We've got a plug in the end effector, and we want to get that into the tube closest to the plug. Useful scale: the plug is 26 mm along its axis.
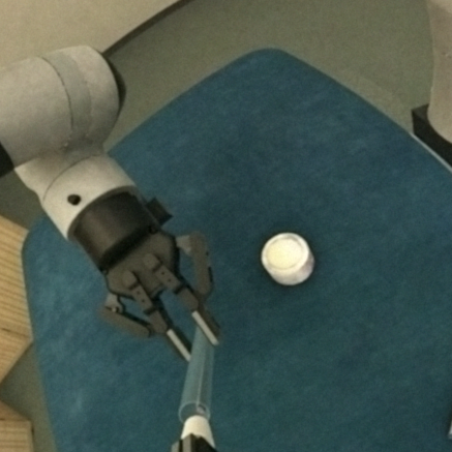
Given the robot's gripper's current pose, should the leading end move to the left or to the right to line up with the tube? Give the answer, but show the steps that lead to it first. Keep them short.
Leading end at (197, 425), tube at (194, 415)
Gap along the axis ≈ 12.6 mm
Pushed straight in, it lands at (198, 415)
Its miss has a component of 4.1 px to the right
Scale that way ≈ 1.49 px/mm
Offset = 4.1 / 1.49 = 2.8 mm
Answer: left
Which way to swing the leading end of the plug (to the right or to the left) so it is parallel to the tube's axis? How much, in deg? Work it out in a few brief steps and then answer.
Leading end at (197, 425)
10 mm back along its center line: (197, 434)
If it were straight, that would be at (195, 434)
The difference has a component of 1.0 px to the right
At about 1.61 px/mm, that's 1.0 / 1.61 = 0.6 mm
Its rear end leans asin(0.6 / 10) = 3° that way, so its leading end points to the left
Answer: right, 3°
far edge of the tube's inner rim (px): (192, 426)
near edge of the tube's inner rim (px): (195, 403)
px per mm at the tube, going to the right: 1.5
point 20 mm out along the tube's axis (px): (191, 431)
